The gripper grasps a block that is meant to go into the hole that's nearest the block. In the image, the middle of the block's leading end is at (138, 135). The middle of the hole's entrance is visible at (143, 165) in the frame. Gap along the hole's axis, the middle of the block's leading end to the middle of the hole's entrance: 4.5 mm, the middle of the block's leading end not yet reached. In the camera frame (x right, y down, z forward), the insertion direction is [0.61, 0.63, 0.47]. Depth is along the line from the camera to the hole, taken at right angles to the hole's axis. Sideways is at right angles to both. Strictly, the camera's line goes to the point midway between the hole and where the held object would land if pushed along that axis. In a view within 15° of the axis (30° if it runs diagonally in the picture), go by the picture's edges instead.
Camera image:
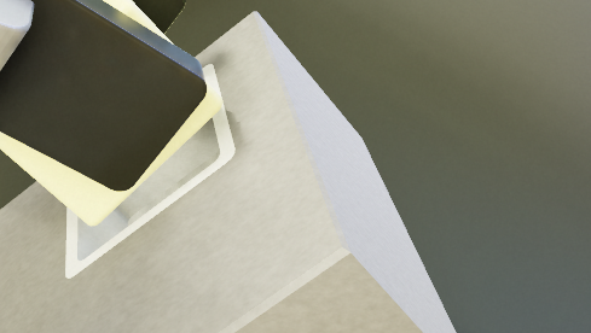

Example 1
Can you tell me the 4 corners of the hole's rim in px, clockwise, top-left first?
(77, 172), (202, 75), (221, 156), (77, 264)
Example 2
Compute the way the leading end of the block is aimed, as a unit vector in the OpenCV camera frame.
[0.62, 0.59, 0.52]
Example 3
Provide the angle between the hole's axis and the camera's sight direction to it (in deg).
67
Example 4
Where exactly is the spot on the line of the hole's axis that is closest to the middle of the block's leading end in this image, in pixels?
(124, 146)
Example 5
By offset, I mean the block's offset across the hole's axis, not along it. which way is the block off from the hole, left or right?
right
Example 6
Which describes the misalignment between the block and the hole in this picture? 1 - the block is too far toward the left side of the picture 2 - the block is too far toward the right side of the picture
2
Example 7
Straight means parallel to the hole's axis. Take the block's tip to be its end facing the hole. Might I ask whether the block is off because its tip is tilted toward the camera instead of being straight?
No
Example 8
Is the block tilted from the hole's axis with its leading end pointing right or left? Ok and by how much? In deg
2 degrees right
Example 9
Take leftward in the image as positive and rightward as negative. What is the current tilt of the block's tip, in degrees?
-2°
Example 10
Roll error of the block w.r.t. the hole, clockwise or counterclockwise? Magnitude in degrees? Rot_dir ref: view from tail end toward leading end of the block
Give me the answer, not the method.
12 degrees counterclockwise
